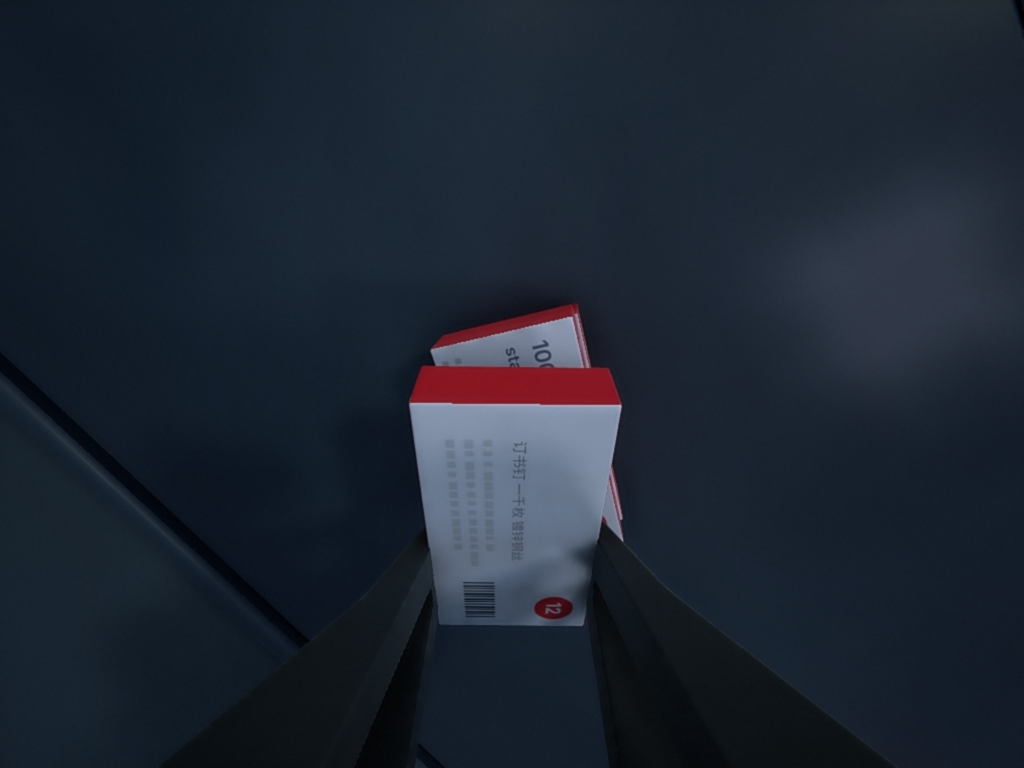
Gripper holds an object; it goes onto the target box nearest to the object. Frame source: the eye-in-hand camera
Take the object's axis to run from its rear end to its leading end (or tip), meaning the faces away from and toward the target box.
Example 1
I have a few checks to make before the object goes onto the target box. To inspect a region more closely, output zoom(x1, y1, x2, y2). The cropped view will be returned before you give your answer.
zoom(290, 220, 770, 700)
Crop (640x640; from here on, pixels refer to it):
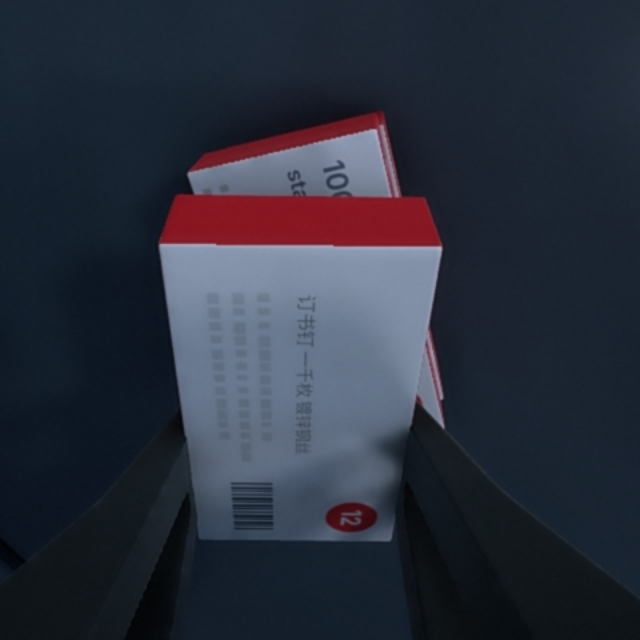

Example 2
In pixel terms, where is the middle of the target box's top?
(324, 310)

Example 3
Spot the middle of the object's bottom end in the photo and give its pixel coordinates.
(297, 361)

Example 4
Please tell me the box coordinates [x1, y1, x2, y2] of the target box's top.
[183, 125, 447, 454]

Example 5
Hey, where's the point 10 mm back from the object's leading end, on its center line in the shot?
(297, 407)

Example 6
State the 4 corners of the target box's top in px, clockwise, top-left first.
(183, 171), (378, 125), (447, 433), (281, 454)

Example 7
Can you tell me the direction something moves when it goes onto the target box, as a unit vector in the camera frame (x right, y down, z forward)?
[0.12, -0.37, 0.92]

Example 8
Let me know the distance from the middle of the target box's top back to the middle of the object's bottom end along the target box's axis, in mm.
16 mm

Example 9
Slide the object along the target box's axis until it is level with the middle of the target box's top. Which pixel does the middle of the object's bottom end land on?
(306, 313)

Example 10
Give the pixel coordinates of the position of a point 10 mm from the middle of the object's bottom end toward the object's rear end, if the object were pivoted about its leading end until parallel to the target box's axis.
(290, 398)

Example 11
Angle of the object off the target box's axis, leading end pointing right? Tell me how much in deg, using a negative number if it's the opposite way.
-8

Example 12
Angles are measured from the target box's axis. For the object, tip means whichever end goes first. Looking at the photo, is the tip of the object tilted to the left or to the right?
To the left.

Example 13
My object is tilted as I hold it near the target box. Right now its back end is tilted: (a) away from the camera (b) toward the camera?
a

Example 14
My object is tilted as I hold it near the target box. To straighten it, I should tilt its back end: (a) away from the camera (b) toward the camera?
b

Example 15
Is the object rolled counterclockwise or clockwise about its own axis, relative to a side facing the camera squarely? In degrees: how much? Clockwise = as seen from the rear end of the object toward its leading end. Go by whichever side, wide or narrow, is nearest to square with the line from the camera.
Clockwise, 1 deg

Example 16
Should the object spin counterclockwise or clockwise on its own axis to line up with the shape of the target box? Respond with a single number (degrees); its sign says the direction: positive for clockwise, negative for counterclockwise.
-17

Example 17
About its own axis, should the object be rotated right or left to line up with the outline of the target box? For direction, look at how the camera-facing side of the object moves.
Left

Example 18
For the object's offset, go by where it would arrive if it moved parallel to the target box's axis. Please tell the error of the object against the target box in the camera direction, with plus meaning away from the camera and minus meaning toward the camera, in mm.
+1 mm

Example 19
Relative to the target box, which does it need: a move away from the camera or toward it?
toward
